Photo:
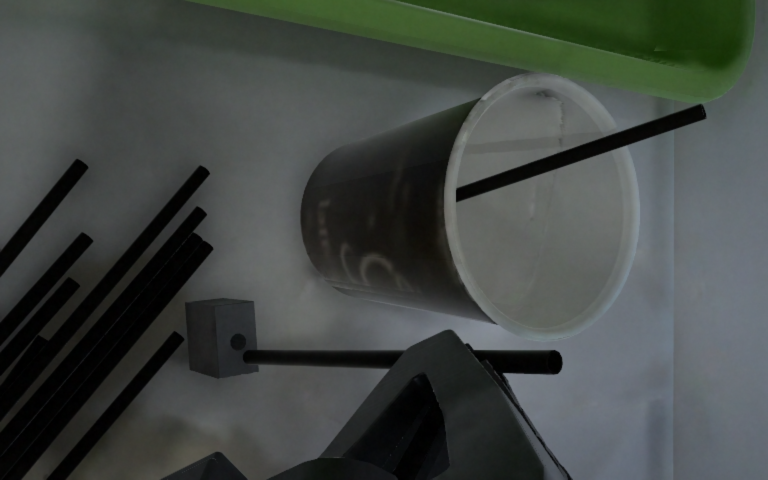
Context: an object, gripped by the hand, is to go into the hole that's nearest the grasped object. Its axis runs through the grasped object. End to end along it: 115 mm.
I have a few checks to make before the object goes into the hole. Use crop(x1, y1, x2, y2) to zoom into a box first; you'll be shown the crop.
crop(210, 310, 310, 410)
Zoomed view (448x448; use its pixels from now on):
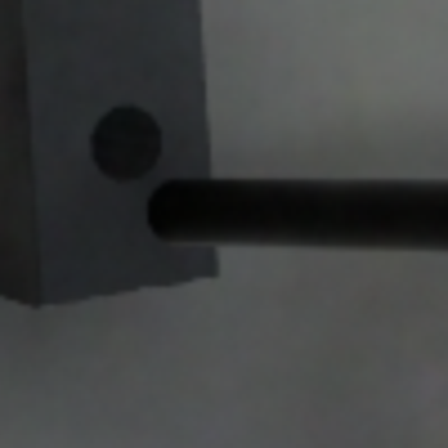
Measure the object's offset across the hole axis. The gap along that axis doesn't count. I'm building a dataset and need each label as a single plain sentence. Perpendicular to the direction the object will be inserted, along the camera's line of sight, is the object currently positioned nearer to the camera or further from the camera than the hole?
It is positioned further from the camera.
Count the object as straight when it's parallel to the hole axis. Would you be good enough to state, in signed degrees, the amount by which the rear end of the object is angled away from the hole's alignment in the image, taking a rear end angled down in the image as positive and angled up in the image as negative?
-6°
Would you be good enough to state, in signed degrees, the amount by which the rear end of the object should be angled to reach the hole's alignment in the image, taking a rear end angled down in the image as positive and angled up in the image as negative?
+6°
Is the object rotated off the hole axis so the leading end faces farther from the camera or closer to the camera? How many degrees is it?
1° closer
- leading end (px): (176, 211)
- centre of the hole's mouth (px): (126, 143)
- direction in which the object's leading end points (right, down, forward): [-0.59, 0.11, 0.80]
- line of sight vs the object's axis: 27°
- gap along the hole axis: 0 mm
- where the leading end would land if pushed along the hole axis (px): (174, 211)
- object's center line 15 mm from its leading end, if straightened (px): (281, 236)
